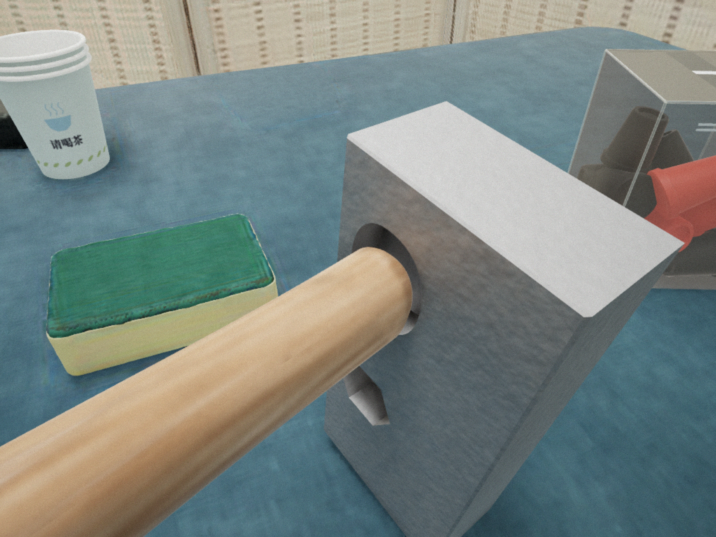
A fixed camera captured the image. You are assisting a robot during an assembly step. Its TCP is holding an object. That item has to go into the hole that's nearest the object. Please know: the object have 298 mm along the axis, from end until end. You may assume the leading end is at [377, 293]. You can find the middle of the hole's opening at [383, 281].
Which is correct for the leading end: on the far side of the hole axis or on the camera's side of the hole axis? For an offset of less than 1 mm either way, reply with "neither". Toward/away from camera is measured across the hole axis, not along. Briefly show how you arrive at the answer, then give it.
Leading end at [377, 293], hole at [383, 281]
Gap along the axis ≈ 4.2 mm
Pushed straight in, it lands at [390, 286]
Its miss has a component of 3.4 px towards the camera
Scale that way ≈ 2.04 px/mm
Offset = 3.4 / 2.04 = 1.7 mm
So: camera's side
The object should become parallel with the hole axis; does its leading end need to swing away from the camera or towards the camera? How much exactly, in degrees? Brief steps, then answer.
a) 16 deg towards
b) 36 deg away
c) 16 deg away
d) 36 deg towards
If it were straight, the object would be seen about 60° from end-on
It's seen about 44° from end-on
Its rear end leans 60 - 44 = 16° towards the camera, so its leading end points away from the camera
So: a
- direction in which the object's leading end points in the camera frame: [0.61, -0.35, 0.71]
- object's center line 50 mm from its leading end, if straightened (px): [188, 398]
